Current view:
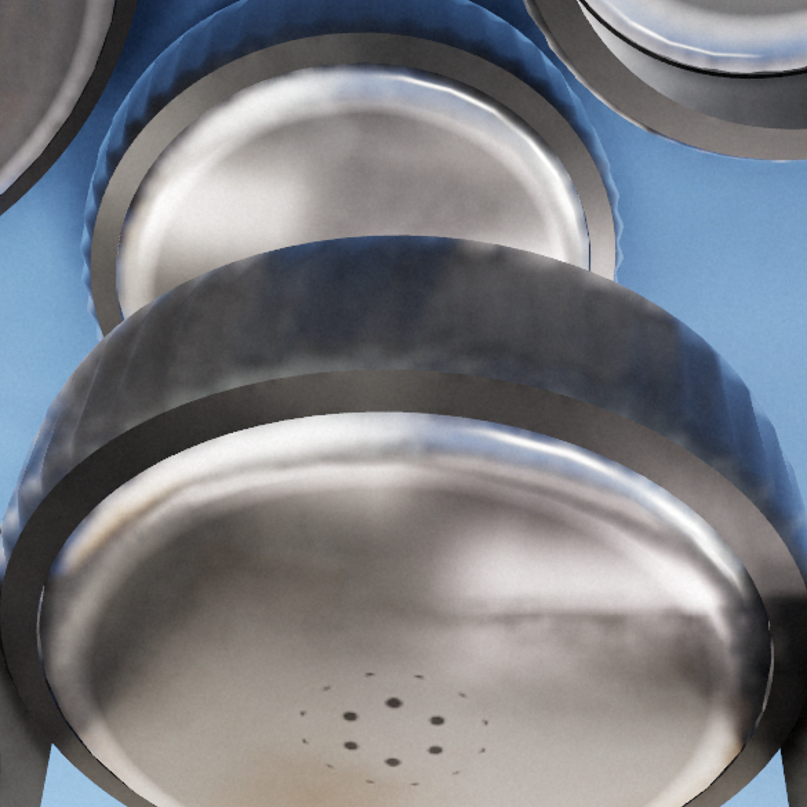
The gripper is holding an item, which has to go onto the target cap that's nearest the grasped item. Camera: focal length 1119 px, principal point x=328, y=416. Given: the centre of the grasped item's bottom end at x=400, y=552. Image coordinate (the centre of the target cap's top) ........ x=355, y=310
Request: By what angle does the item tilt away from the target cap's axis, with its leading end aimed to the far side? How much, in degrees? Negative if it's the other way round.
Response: 0

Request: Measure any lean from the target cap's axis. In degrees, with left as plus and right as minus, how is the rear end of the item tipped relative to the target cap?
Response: +6°

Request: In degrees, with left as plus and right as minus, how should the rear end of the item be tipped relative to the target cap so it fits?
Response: -6°

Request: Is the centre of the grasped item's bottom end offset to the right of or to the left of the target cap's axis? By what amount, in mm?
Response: 1.6 mm right
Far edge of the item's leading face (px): x=421, y=766
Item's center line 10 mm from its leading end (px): x=396, y=656
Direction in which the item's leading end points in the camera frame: [0.08, -0.63, 0.77]
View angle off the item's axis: 46 deg
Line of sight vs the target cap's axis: 33 deg
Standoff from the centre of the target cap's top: 35.0 mm
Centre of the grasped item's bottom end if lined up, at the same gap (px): x=379, y=557
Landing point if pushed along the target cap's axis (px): x=371, y=306
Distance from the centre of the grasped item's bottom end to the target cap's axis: 1.7 mm
